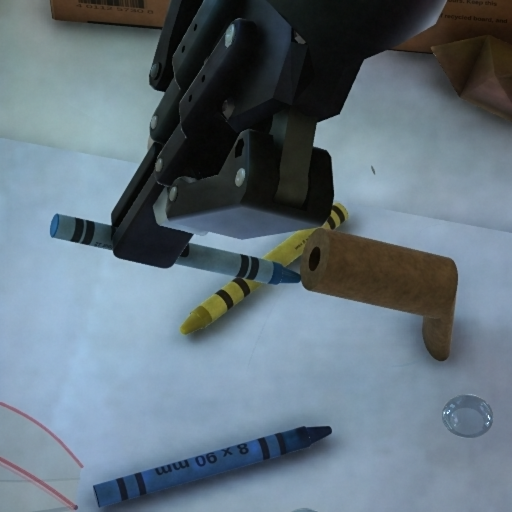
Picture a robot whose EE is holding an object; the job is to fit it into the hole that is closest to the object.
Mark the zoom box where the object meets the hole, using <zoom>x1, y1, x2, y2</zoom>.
<zoom>210, 220, 320, 330</zoom>
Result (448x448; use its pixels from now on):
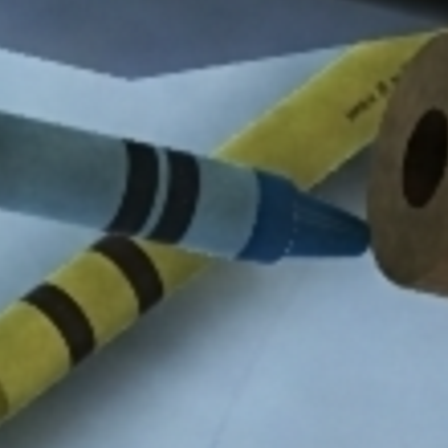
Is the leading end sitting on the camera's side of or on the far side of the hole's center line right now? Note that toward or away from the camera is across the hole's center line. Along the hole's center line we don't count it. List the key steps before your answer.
Leading end at [369, 240], hole at [425, 158]
Gap along the axis ≈ 2.8 mm
Pushed straight in, it lands at [397, 247]
Its miss has a component of 7.6 px away from the camera
Scale that way ≈ 4.9 px/mm
Offset = 7.6 / 4.9 = 1.6 mm
=> far side
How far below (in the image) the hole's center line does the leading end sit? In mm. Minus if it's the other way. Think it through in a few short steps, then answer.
Leading end at [369, 240], hole at [425, 158]
Gap along the axis ≈ 2.8 mm
Pushed straight in, it lands at [397, 247]
Its miss has a component of 93.1 px down in the image
Scale that way ≈ 11.71 px/mm
Offset = 93.1 / 11.71 = 8.0 mm
=> 8.0
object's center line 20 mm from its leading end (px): [158, 194]
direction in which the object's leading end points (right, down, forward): [0.90, 0.20, 0.40]
